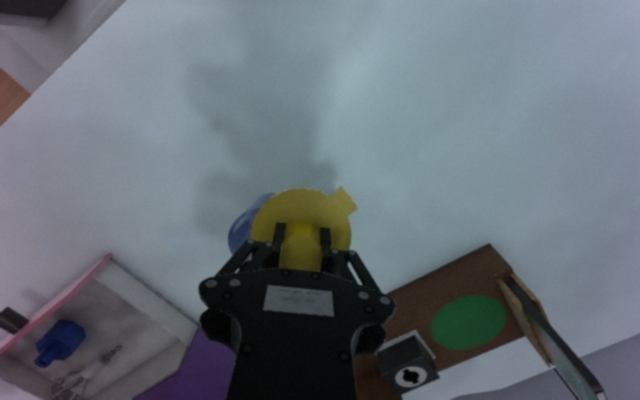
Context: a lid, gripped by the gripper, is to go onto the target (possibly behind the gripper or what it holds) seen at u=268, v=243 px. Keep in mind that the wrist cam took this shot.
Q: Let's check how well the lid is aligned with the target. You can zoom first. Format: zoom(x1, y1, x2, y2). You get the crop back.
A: zoom(160, 80, 430, 350)
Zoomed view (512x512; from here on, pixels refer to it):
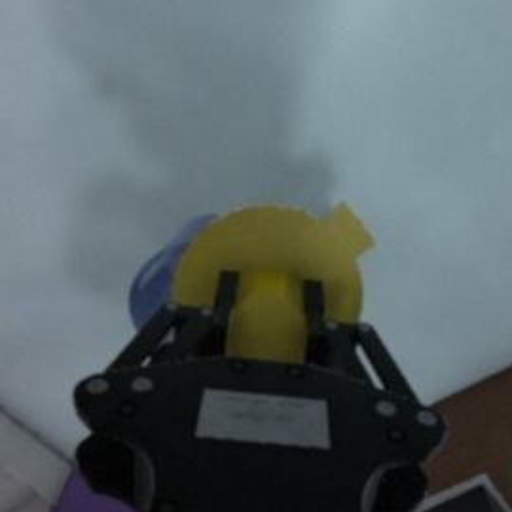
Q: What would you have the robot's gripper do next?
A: Tilt the lid's back end 10° farther from the camera, pivoting on its leading end. Shift the lid 24 mm left and 33 mm farther from the camera. Then guide it straight on.
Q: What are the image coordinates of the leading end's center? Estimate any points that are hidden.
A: (268, 287)
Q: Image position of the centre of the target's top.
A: (205, 309)
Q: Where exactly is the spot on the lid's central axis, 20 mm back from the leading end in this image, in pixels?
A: (267, 308)
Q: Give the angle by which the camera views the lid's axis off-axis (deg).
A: 21
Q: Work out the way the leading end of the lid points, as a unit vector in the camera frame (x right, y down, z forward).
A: [-0.04, -0.27, 0.96]
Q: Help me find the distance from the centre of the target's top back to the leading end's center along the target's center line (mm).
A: 29
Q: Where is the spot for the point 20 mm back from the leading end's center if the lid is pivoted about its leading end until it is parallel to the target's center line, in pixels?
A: (266, 317)
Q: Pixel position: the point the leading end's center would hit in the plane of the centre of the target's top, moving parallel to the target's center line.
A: (270, 251)
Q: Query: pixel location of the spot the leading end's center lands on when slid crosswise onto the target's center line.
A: (196, 349)
